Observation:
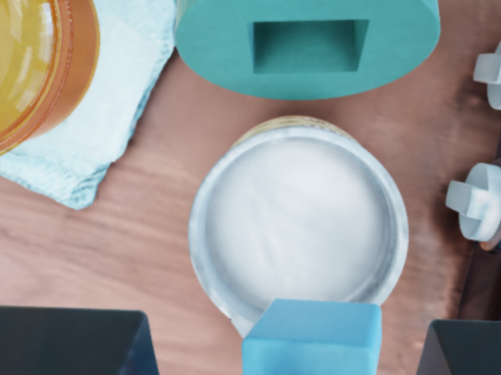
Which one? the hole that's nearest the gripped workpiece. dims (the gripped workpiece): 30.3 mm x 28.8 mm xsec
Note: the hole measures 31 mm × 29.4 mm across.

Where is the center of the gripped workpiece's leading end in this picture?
[315, 319]
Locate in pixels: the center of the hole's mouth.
[306, 49]
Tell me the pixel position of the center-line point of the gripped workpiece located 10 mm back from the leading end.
[316, 358]
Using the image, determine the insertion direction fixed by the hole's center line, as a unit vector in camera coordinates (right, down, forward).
[-0.01, -0.94, 0.34]
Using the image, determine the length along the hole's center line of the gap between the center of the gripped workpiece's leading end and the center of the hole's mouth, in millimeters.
70.6 mm
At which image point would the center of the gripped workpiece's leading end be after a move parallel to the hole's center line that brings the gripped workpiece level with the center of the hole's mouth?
[306, 65]
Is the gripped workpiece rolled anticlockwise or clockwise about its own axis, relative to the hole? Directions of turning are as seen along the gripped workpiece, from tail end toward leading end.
anticlockwise
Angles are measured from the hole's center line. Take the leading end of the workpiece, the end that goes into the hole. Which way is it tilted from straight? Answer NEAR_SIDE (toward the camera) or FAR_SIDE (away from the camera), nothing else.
NEAR_SIDE
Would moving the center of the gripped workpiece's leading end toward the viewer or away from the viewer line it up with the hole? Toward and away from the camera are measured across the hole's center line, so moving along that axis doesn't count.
toward
